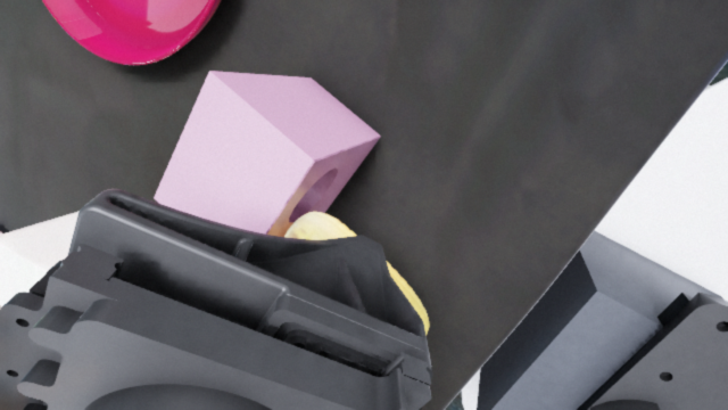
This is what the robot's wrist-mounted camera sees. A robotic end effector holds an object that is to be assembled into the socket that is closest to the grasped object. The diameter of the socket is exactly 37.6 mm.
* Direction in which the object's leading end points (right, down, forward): [-0.77, -0.63, 0.09]
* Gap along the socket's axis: 0.28 cm
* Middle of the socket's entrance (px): [314, 195]
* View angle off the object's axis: 78.2 degrees
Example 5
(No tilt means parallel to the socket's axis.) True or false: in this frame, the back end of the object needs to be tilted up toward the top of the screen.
False
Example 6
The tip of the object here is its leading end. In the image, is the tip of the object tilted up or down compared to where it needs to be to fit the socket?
down
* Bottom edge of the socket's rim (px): [289, 222]
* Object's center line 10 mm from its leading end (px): [307, 238]
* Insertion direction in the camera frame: [-0.76, -0.65, 0.08]
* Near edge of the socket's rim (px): [309, 188]
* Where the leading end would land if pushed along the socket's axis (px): [288, 222]
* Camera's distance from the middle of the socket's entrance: 19.4 cm
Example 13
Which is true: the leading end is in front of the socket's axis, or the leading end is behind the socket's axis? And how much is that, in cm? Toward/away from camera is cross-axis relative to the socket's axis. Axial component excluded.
Unclear from this view: somewhere between 1.40 cm in front and 0.10 cm in front. A closer look or another angle would help.
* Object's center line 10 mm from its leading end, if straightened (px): [307, 238]
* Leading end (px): [292, 225]
